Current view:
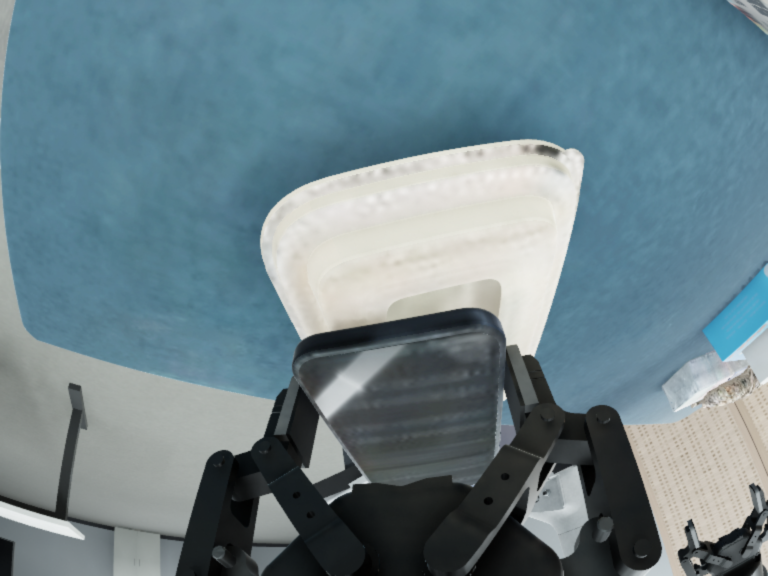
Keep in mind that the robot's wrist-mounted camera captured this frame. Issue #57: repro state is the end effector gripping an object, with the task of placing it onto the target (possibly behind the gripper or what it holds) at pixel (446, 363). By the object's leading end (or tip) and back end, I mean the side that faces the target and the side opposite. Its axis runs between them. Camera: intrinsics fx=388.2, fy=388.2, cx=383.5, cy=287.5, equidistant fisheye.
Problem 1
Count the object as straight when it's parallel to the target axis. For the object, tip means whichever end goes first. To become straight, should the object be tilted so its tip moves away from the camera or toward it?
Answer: It should be tilted so its tip moves toward the camera.
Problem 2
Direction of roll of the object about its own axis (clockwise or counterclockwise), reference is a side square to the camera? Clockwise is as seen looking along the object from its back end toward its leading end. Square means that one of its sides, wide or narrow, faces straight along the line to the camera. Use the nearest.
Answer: counterclockwise
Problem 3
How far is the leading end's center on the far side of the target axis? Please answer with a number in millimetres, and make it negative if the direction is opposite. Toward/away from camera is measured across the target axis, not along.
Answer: 30.2
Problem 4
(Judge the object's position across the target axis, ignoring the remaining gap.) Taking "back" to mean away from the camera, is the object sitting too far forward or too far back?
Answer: too far back
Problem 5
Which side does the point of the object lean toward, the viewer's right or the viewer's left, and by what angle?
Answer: The viewer's right, 7°
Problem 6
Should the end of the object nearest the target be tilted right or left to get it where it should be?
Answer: left
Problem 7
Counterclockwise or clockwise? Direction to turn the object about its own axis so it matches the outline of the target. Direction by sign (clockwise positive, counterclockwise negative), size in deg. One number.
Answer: 3
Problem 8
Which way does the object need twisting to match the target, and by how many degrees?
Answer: Clockwise, 3°
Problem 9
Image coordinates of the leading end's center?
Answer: (420,426)
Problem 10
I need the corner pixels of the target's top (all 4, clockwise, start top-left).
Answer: (313,279), (559,226), (510,402), (381,433)
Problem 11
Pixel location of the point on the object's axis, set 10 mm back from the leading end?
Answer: (421,442)
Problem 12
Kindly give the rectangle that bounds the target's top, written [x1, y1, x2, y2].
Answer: [313, 226, 559, 433]
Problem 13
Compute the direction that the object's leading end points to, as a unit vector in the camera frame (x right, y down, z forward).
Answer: [-0.02, -0.66, 0.75]
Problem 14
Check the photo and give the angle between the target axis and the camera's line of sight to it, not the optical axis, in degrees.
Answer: 62
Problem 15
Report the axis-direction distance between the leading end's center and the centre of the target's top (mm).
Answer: 17.3
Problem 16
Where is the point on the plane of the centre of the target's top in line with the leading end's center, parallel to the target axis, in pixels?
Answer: (413,398)
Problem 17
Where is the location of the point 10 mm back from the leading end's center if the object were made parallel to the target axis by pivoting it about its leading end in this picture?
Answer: (423,443)
